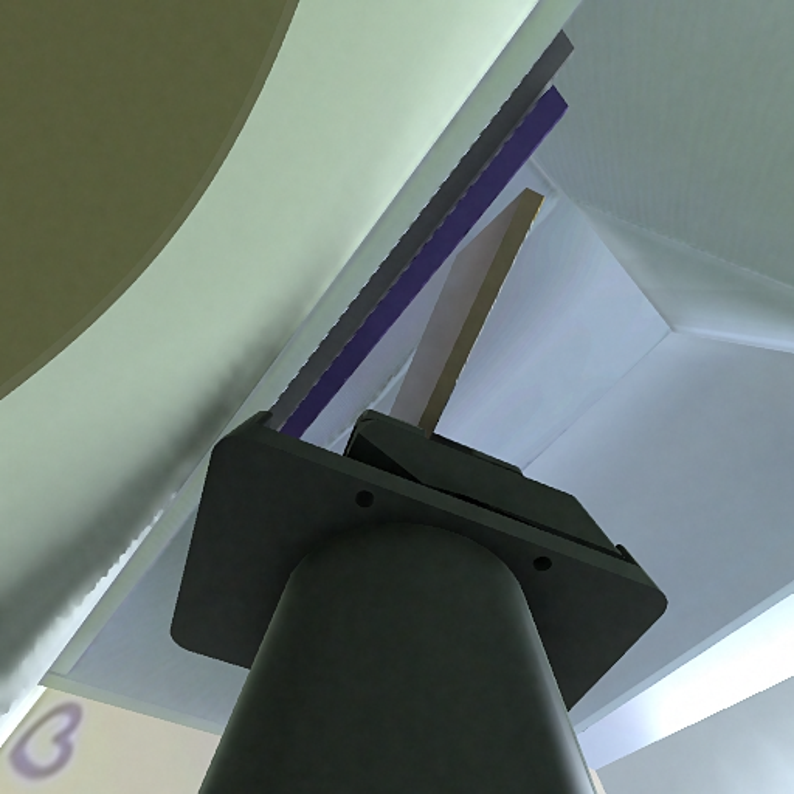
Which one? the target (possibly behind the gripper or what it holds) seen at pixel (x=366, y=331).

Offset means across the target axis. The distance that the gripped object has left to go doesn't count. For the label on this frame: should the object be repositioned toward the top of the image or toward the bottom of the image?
Top

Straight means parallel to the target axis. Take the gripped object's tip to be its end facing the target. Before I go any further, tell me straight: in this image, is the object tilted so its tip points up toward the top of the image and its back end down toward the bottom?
No

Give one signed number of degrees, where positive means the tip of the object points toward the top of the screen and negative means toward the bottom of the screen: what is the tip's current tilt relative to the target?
-16

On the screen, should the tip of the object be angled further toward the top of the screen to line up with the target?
Yes

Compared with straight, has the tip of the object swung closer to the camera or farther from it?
farther
